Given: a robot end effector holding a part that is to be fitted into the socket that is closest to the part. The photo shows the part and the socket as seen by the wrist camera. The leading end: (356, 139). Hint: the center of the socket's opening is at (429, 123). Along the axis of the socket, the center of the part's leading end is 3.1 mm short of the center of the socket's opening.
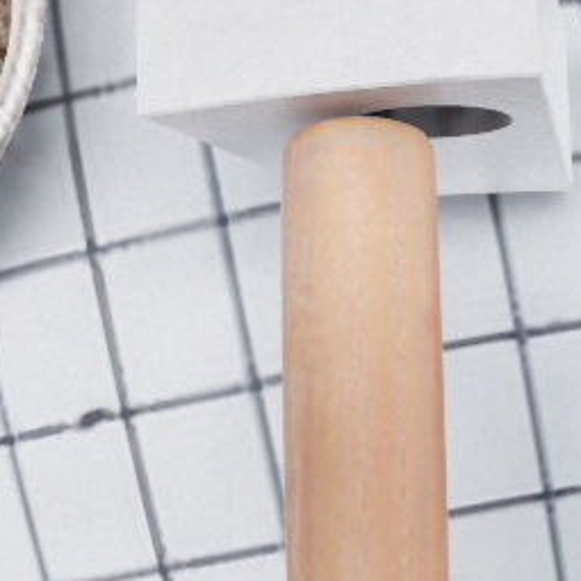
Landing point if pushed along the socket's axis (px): (356, 122)
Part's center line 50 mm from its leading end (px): (362, 412)
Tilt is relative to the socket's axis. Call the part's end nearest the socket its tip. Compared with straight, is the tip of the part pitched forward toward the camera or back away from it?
The tip is pitched back away from the camera.
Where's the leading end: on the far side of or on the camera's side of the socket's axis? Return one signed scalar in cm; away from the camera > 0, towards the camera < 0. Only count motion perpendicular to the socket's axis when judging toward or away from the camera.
-0.23
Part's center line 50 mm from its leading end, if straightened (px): (366, 414)
